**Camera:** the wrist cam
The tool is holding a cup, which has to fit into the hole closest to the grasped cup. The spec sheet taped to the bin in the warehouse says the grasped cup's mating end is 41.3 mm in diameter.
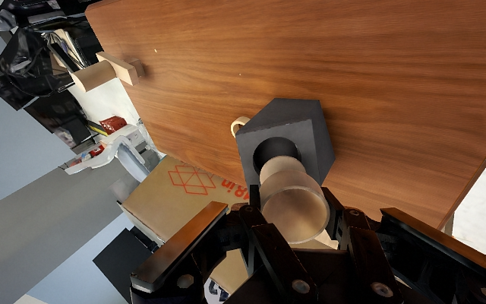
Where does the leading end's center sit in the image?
x=282, y=176
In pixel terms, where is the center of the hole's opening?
x=276, y=160
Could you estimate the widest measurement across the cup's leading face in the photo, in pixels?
46
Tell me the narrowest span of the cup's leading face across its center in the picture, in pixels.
40
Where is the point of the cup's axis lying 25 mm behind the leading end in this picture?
x=286, y=190
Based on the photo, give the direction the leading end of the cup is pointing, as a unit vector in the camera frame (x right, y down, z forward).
[0.05, -0.36, 0.93]
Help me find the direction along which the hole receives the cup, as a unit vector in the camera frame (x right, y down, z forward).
[0.06, -0.24, 0.97]
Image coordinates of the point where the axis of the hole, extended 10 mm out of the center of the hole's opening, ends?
x=277, y=163
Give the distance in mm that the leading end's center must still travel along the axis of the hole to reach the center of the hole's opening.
Unclear from this far: probably 2 to 22 mm. A closer look would help.
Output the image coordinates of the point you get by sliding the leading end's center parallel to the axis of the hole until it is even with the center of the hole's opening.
x=281, y=174
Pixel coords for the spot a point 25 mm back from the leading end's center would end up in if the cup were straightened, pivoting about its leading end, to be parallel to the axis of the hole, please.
x=286, y=187
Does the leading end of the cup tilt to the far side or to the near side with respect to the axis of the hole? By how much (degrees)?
6.8° to the near side
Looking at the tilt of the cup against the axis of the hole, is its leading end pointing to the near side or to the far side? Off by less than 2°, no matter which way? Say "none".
near side
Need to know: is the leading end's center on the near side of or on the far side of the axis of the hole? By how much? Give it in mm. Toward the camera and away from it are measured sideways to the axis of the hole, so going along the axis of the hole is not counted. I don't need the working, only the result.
14 mm to the far side
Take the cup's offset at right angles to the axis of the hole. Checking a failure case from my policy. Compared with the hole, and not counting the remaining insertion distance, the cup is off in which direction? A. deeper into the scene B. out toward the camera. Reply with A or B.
A
